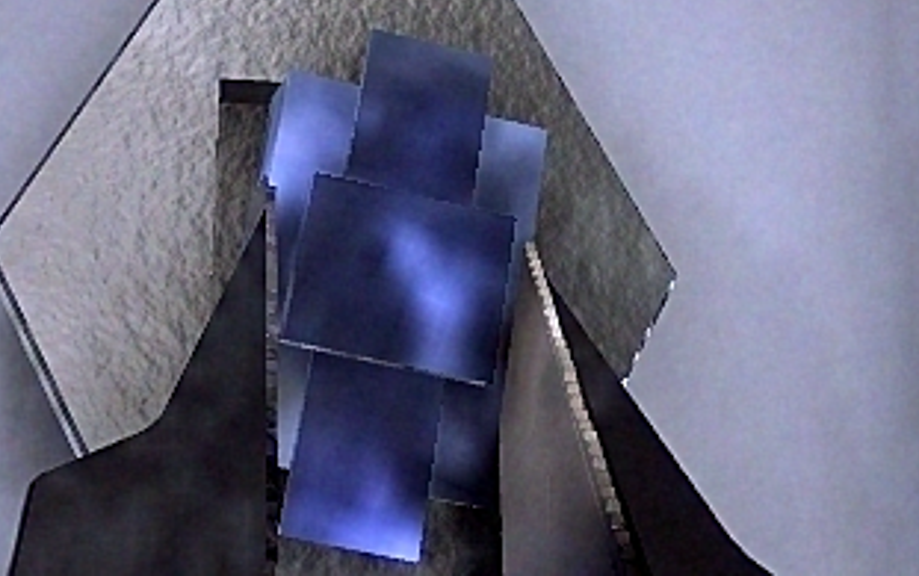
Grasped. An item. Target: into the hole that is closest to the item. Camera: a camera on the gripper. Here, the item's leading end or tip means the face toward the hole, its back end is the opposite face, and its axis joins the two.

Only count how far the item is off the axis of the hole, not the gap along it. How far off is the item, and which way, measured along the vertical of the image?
3 mm toward the bottom
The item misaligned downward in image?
Yes
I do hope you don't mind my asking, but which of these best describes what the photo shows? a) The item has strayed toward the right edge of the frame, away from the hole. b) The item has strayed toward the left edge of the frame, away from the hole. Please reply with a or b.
a
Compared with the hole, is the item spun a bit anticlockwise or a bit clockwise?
clockwise
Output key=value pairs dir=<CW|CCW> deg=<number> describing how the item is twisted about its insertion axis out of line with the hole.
dir=CW deg=9
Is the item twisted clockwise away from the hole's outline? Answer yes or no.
Yes
